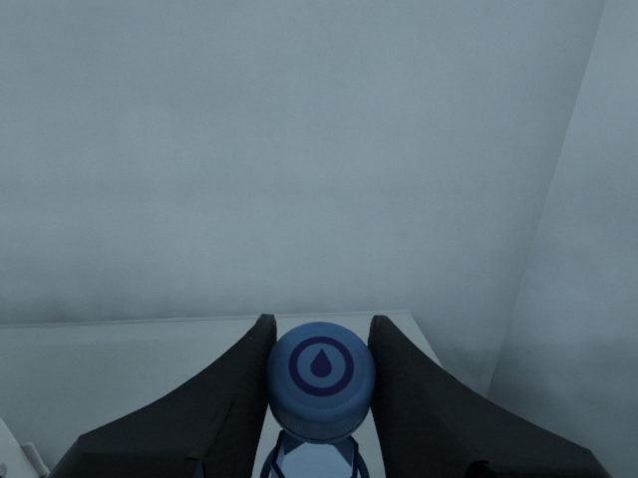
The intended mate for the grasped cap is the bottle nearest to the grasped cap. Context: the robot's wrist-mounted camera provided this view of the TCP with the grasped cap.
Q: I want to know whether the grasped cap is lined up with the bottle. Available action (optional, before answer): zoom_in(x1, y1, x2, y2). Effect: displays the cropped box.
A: zoom_in(220, 248, 450, 478)
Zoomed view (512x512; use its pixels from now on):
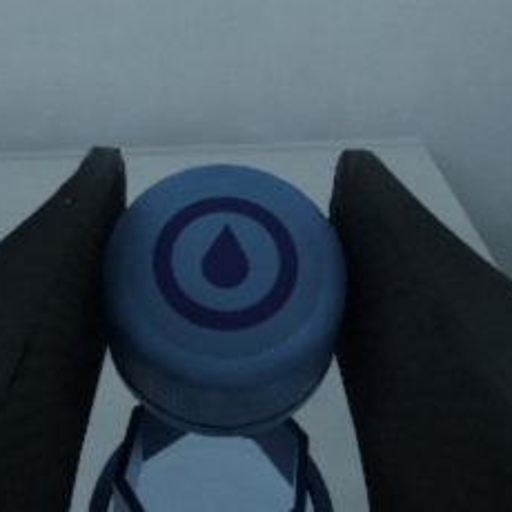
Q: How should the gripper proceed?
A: Tilt the grasped cap's tail end 16° further from the camera, pivoting on its lower end. Shift the grasped cap 12.2 mm nearer to the camera. Then slide it straight on.
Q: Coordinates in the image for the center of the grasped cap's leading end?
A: [221, 311]
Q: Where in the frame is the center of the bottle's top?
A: [213, 457]
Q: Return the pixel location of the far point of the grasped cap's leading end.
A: [226, 211]
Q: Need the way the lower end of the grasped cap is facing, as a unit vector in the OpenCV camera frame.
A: [-0.03, 0.78, 0.63]
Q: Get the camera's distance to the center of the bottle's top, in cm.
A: 11.3 cm
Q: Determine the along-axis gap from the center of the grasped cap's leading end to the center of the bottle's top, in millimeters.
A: 11.8 mm
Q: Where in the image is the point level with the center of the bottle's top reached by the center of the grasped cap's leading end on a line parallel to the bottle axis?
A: [219, 373]
